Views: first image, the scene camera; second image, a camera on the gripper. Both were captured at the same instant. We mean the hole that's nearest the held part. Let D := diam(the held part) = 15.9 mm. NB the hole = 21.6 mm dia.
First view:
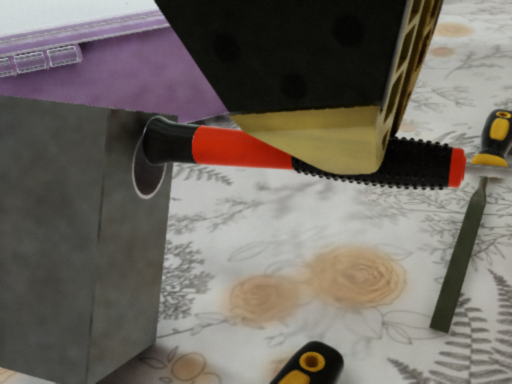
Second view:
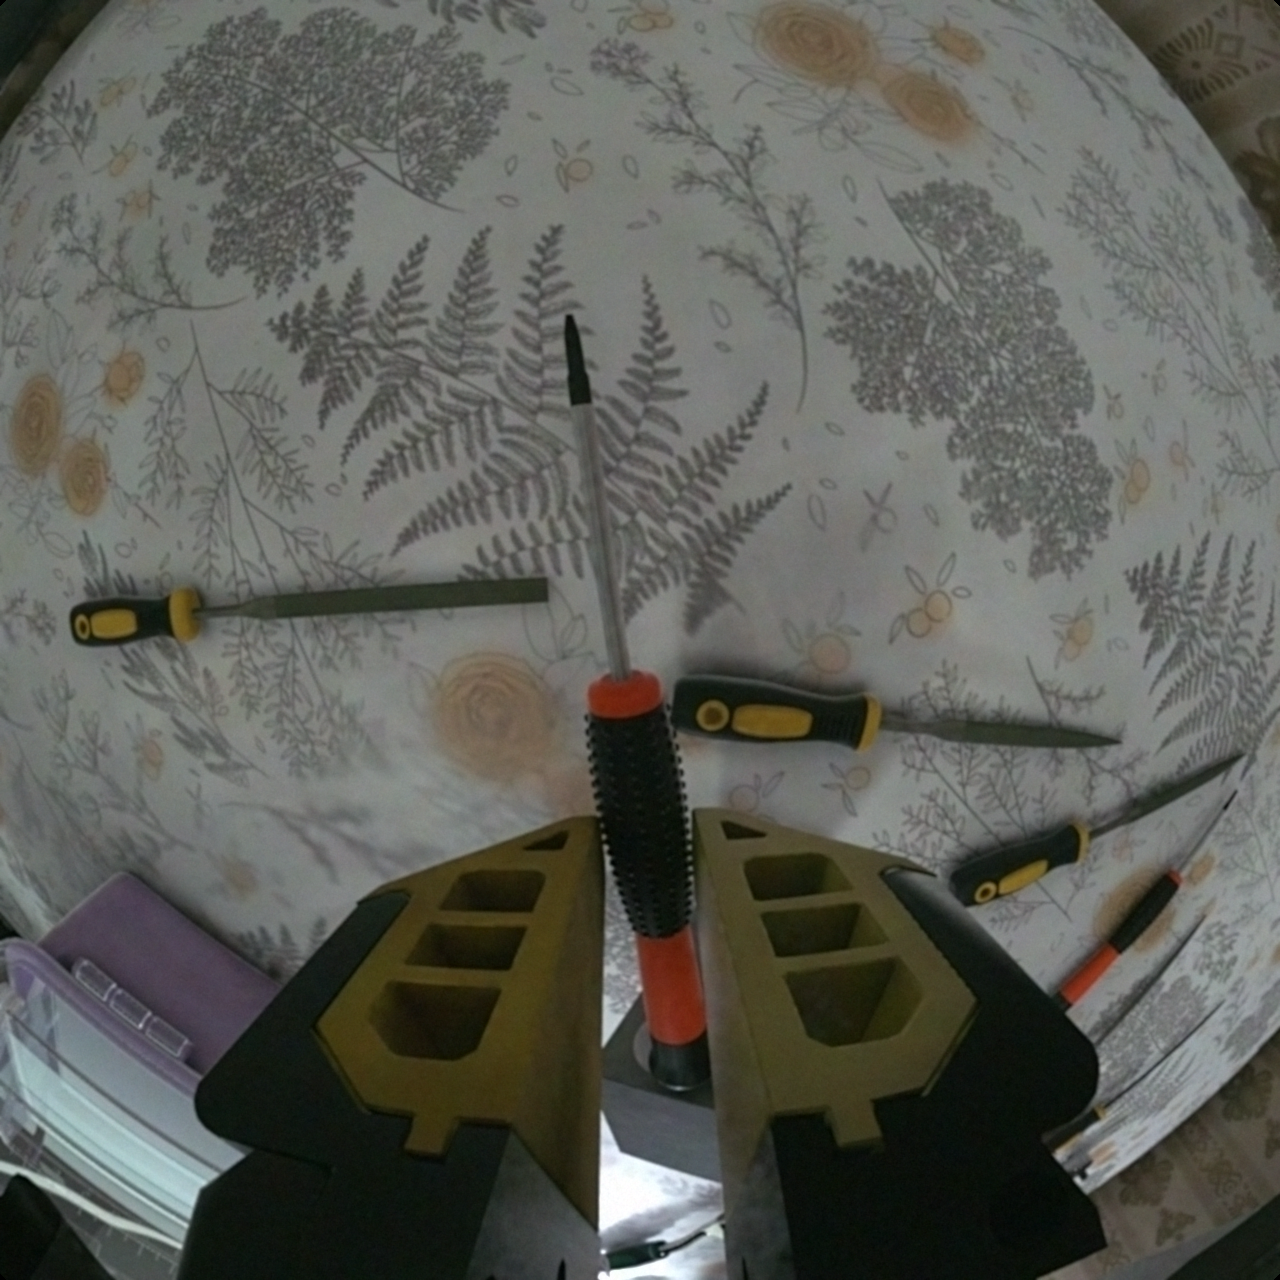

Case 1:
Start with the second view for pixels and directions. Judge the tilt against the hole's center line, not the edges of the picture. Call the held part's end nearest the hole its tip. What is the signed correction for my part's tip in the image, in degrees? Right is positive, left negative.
2°
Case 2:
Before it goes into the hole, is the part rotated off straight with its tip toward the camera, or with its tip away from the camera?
It's rotated with its tip away from the camera.
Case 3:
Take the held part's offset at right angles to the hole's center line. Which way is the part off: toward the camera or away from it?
Toward the camera, 8.4 mm.
